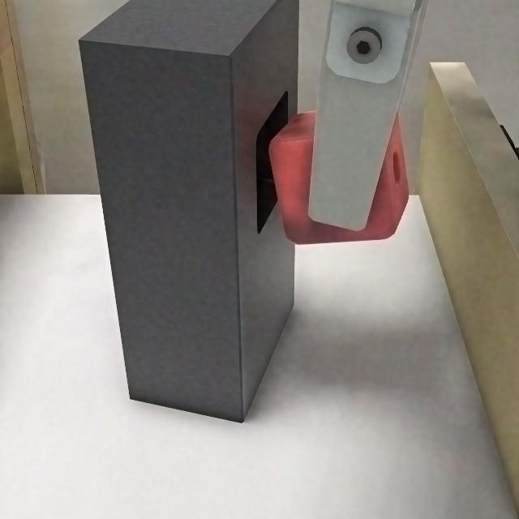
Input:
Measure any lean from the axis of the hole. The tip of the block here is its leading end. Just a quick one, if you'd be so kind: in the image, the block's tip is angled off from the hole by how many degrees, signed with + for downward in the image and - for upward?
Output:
+13°
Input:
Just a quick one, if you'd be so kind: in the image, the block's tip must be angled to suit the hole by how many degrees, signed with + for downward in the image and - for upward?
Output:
-13°
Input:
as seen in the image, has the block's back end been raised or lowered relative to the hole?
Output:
it's been raised.
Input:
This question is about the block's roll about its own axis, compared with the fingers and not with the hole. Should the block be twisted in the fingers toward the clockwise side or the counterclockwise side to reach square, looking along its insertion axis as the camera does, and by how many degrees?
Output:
the counterclockwise side, 8 degrees
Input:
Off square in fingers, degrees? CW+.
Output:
+8°
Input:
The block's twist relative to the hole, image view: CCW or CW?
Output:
CW
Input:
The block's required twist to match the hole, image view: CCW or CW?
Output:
CCW
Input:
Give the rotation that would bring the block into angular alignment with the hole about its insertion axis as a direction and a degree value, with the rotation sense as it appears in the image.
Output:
anticlockwise 10 deg
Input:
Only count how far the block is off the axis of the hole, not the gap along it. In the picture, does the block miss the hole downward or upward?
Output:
It misses downward in the picture.
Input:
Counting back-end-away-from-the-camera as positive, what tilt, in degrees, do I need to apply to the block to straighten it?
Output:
6 degrees
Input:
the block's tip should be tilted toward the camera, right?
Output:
yes
